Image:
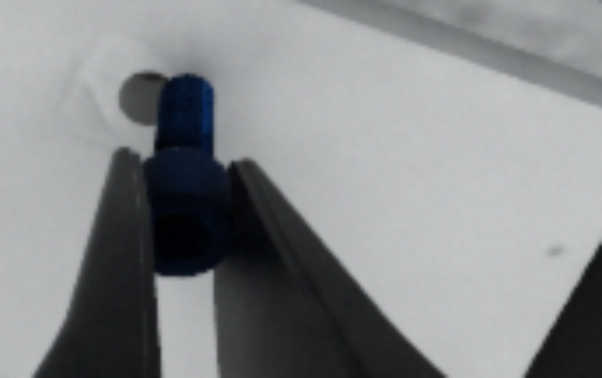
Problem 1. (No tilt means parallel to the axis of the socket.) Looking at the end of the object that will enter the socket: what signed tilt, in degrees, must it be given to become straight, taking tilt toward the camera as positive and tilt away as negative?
-4°
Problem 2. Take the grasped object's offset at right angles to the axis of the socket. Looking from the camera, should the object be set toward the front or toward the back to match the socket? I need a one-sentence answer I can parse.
It should be set toward the back.
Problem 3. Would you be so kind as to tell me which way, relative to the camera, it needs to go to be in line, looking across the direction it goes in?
Away from the camera
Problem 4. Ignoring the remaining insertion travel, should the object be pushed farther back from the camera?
Yes.
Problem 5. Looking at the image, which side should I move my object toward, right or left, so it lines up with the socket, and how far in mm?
Left, 5.7 mm
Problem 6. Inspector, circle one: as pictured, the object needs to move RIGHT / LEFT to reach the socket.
Left
